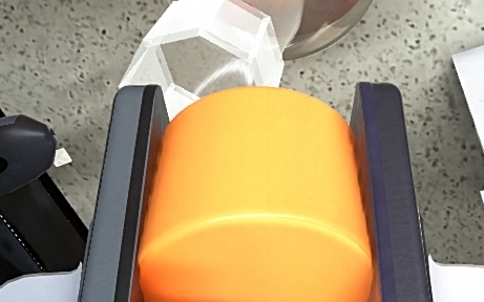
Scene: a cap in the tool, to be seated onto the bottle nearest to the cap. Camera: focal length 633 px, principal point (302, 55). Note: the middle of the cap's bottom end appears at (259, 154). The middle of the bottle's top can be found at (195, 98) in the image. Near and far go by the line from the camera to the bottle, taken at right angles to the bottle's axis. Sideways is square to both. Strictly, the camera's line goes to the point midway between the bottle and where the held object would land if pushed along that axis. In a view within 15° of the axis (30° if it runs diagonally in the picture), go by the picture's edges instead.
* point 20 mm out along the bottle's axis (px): (161, 167)
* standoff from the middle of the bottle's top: 8 mm
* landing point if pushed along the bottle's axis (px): (265, 128)
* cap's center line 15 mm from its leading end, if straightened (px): (243, 215)

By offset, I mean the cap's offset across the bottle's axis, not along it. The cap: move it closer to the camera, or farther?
Closer

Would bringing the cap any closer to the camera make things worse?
No

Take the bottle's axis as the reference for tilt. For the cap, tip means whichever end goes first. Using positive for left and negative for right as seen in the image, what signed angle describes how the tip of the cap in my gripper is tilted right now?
12°

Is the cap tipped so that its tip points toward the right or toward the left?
Its tip points toward the left.

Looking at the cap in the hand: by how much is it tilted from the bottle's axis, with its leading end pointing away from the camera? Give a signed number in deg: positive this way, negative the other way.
-14

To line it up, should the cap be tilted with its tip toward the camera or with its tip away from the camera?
Tilt it 14° with its tip away from the camera.
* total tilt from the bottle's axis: 18 degrees
